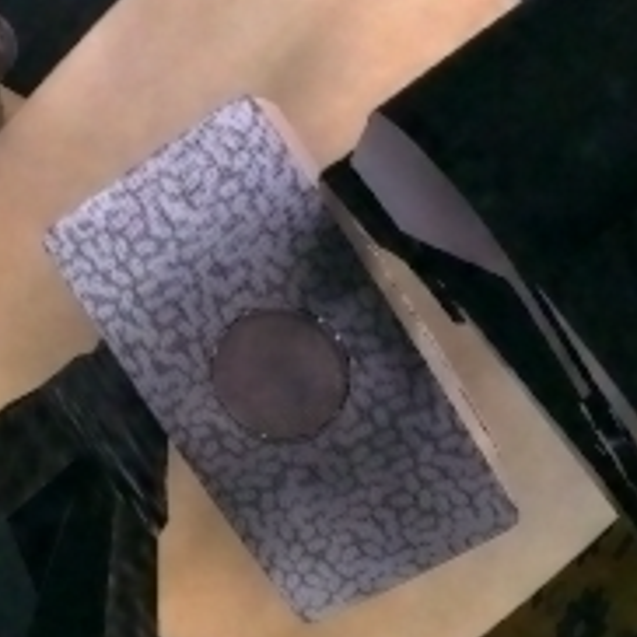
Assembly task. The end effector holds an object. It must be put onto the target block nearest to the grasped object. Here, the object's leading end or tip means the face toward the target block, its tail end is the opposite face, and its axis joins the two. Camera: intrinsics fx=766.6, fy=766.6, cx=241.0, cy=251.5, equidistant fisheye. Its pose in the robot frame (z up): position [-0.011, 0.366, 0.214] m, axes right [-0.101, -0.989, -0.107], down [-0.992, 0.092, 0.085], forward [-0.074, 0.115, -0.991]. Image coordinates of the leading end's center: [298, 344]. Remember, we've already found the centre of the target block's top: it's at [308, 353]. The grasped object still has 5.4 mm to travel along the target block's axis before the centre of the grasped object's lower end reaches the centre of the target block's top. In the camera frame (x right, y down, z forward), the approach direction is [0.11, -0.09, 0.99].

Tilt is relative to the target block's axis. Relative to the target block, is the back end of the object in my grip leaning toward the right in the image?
No
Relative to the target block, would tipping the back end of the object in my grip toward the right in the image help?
Yes
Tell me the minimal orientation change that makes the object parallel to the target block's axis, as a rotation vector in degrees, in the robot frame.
[5, 3, 0]
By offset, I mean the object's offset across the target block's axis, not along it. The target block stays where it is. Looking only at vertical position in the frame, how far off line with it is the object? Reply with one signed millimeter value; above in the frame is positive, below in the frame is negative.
+3 mm
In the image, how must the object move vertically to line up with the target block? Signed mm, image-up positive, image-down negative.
-3 mm
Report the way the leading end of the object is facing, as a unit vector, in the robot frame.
[0.06, -0.09, -0.99]
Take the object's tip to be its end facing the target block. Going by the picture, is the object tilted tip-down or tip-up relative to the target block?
tip-up
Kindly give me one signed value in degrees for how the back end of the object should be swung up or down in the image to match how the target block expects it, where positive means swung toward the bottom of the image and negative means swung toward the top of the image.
-4°
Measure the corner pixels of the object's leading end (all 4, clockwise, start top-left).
[90, 220], [273, 93], [504, 463], [317, 559]
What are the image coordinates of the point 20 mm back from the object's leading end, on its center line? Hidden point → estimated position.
[281, 384]
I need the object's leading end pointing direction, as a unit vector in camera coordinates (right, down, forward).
[0.19, -0.15, 0.97]
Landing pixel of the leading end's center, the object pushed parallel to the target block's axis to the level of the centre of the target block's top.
[300, 337]
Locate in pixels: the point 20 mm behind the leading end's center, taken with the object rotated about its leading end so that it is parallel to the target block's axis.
[293, 375]
